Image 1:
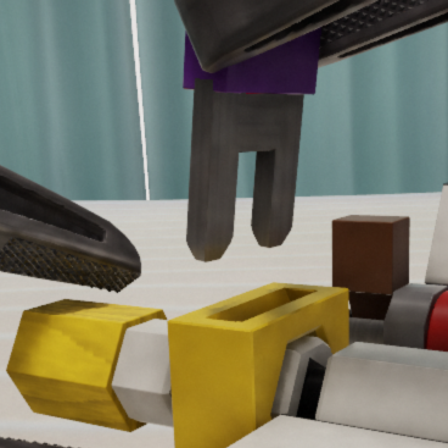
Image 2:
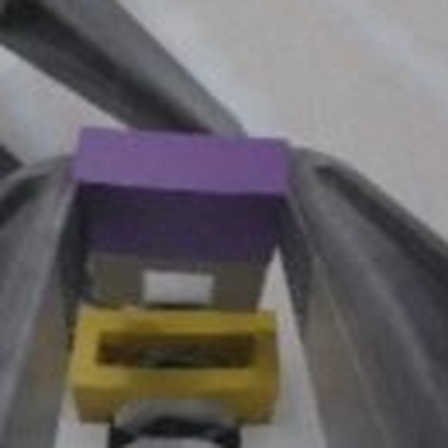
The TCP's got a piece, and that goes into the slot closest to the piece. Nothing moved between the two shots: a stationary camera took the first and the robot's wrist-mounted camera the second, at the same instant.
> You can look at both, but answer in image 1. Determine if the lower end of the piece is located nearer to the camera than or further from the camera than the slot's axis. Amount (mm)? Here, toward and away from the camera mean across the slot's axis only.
further, 2.3 mm
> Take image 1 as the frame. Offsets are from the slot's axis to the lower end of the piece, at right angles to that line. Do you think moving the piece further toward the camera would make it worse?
No
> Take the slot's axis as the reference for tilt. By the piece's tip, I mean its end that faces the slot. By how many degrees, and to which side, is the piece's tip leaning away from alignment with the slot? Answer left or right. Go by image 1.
6.1 degrees, left
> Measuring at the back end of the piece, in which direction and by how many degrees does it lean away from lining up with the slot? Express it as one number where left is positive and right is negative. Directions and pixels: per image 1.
-6.1°
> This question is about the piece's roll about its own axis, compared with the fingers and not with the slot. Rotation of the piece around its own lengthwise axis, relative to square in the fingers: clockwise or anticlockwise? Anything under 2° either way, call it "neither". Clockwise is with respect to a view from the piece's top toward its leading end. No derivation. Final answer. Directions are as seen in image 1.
clockwise
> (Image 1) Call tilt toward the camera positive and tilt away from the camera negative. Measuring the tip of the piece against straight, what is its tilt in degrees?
-2.8°
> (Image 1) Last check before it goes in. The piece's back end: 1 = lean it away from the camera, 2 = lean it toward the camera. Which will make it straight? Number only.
1
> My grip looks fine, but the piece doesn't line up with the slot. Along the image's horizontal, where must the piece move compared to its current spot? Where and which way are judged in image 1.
To the right of it.
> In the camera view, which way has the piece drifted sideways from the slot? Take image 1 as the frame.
To the left
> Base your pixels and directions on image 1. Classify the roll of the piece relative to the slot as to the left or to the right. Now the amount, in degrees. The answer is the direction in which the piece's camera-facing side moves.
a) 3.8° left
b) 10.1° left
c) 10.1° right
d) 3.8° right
a
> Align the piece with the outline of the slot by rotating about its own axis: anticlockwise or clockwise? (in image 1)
anticlockwise
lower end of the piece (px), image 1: (240, 252)
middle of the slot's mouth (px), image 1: (265, 303)
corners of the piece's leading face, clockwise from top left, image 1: (190, 260), (272, 242), (286, 245), (204, 263)
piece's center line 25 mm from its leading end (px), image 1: (252, 89)
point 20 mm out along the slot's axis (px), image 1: (261, 175)
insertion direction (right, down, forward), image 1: [0.04, 0.96, 0.26]
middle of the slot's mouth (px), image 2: (176, 350)
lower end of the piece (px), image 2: (177, 305)
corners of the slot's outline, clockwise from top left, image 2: (98, 331), (255, 333), (256, 367), (95, 365)
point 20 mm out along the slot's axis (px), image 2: (176, 290)
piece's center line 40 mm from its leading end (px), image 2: (181, 172)
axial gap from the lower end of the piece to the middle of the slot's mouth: 7.9 mm
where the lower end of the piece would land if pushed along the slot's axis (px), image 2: (177, 328)
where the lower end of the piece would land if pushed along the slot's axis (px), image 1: (242, 301)
